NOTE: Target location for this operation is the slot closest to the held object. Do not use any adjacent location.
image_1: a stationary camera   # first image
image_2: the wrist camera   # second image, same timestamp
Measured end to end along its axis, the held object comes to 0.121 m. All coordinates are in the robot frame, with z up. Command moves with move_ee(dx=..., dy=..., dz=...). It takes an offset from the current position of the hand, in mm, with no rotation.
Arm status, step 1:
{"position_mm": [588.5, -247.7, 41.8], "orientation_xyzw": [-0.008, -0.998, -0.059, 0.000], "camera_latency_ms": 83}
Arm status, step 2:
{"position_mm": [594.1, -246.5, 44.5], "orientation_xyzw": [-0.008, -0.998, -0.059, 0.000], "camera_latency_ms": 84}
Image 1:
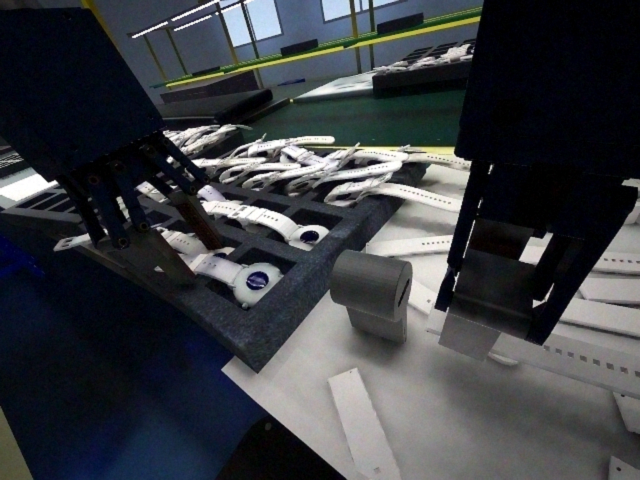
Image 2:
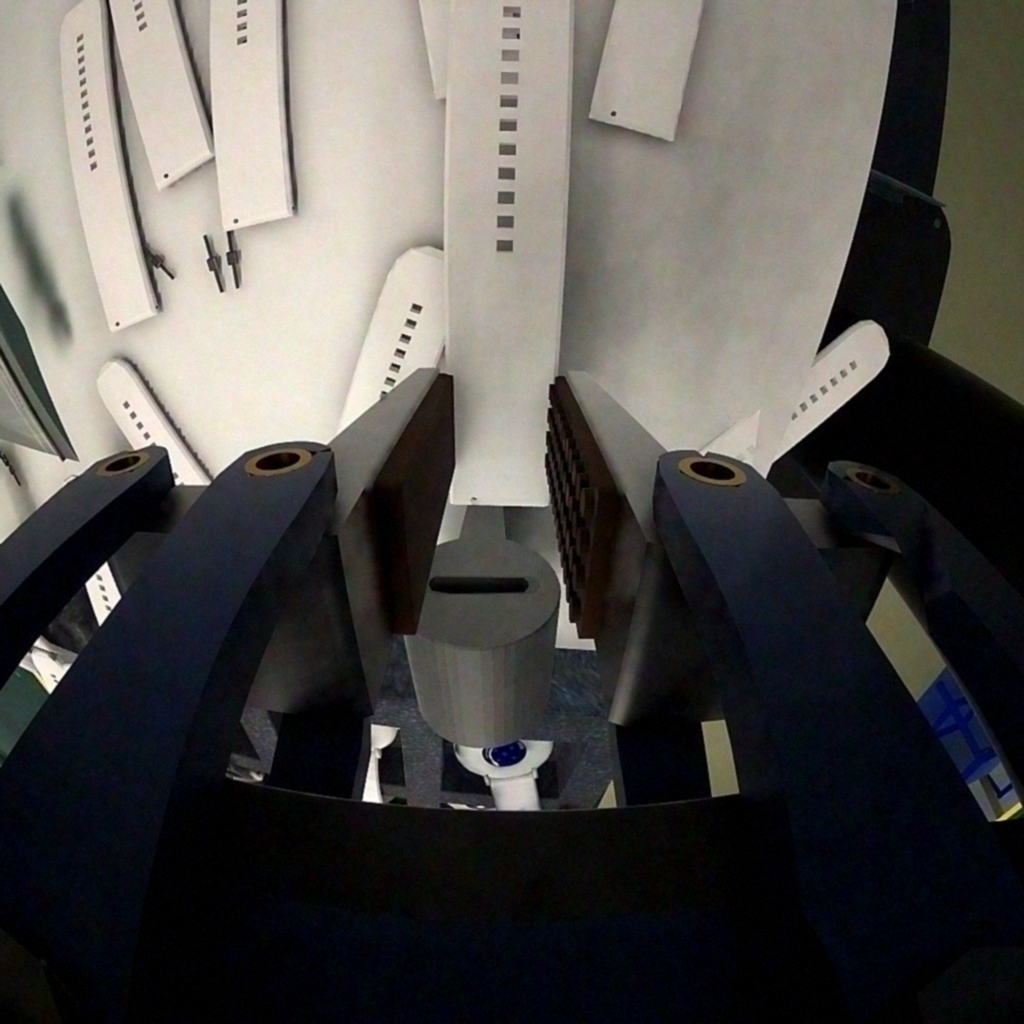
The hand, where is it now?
[594.1, -246.5, 44.5]
